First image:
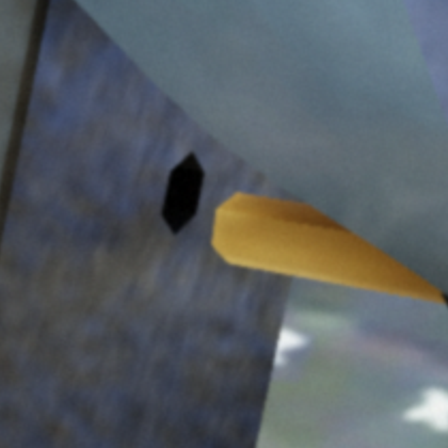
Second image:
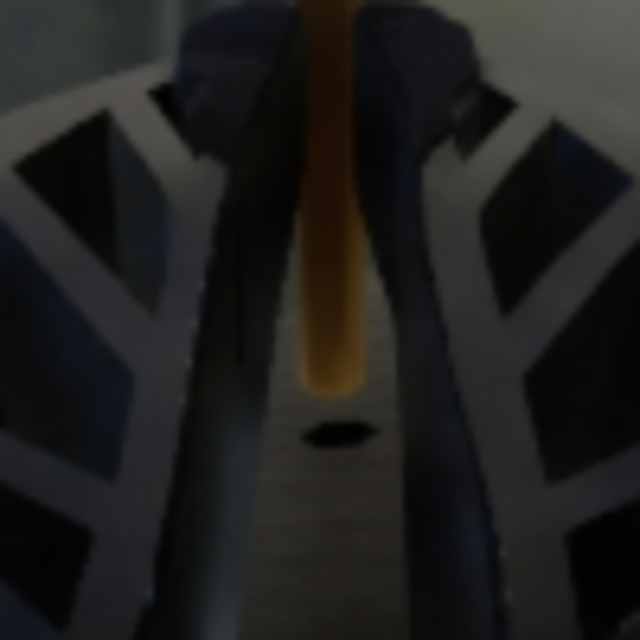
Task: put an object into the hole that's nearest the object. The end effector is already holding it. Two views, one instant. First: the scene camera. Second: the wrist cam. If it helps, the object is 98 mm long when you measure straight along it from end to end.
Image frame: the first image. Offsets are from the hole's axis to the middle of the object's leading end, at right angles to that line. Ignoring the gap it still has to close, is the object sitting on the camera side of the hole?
No

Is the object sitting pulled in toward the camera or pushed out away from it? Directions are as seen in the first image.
Pushed out away from the camera, 1.5 mm.

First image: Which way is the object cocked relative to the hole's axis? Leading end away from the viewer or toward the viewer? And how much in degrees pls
Away, 11.3 deg

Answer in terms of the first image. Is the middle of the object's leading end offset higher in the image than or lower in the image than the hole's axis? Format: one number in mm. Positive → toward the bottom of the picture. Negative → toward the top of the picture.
1.4

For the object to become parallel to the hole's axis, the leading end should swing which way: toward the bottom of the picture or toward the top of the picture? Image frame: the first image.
Up

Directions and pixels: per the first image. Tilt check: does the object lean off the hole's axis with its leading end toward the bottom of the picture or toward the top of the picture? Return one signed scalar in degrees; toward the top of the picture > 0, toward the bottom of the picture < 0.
-3.7
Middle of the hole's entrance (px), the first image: [183, 193]
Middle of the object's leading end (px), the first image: [232, 227]
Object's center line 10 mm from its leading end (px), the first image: [355, 249]
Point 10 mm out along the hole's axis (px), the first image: [316, 227]
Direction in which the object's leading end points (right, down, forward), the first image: [-0.76, -0.14, 0.64]
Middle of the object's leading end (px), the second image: [331, 382]
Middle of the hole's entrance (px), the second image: [339, 433]
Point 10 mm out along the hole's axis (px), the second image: [324, 310]
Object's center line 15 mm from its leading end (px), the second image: [330, 205]
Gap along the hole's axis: 3.5 mm
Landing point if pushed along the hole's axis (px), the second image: [337, 423]
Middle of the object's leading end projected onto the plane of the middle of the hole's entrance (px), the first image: [187, 215]
